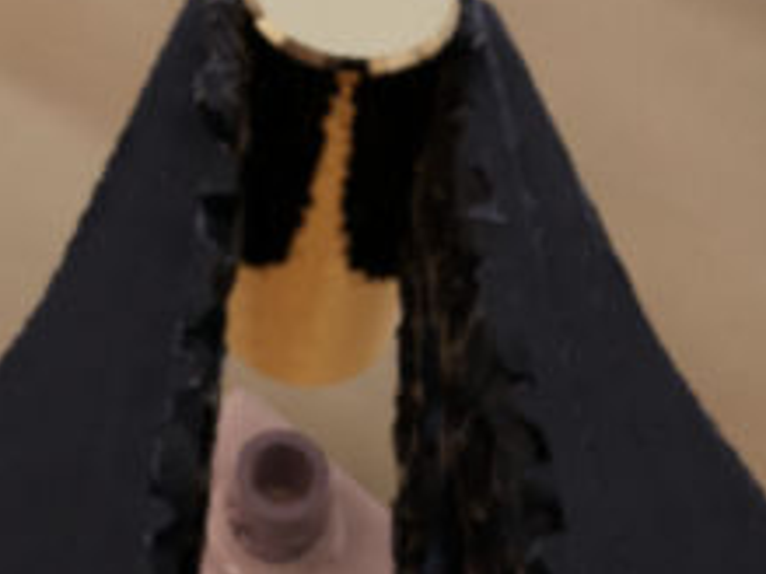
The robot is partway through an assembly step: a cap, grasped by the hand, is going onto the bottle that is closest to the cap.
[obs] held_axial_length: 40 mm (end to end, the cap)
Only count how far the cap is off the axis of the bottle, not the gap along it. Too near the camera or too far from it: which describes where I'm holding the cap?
Too far from it.
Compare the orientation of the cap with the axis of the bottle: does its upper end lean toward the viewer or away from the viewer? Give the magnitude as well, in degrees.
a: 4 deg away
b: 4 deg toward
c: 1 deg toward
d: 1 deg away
b
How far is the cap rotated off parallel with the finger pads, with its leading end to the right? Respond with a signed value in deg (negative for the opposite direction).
0
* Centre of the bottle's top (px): (282, 473)
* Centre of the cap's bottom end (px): (305, 302)
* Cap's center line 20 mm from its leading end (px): (325, 165)
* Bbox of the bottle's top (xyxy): [232, 427, 331, 522]
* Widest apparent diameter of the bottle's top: 100 px
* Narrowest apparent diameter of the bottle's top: 92 px
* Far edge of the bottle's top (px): (288, 428)
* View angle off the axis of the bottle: 28 deg
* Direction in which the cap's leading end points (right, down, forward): [-0.03, 0.70, 0.71]
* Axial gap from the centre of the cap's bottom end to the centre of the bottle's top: 29.1 mm
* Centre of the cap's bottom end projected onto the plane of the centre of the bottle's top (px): (282, 465)
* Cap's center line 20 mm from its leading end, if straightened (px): (326, 152)
